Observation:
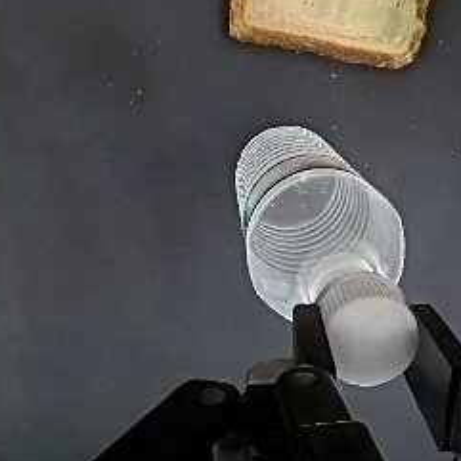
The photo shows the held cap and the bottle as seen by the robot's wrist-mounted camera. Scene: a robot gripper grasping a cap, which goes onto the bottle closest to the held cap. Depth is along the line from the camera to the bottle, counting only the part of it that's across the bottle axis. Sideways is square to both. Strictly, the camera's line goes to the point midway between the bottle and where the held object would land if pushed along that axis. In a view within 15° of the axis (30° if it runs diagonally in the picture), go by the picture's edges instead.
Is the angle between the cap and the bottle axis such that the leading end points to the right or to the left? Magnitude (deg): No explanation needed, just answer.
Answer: Right, 1°
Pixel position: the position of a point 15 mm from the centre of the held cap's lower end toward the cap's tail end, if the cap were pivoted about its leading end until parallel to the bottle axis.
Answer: (370, 342)
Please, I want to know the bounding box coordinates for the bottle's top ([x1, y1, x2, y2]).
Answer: [313, 266, 384, 332]
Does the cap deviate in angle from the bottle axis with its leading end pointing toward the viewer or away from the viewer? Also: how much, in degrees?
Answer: Away, 1°
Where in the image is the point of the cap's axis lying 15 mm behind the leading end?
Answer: (369, 341)
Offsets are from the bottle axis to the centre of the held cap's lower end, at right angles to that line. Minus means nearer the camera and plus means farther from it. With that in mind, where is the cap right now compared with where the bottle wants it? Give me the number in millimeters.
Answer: -5 mm
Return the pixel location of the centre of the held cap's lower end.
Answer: (358, 317)
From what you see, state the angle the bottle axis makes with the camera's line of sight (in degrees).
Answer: 26°
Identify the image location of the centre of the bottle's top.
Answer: (349, 300)
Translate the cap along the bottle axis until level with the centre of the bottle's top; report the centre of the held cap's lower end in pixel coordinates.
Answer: (343, 287)
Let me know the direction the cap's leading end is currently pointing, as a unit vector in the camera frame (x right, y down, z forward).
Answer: [-0.03, -0.36, 0.93]
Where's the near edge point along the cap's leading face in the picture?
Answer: (338, 275)
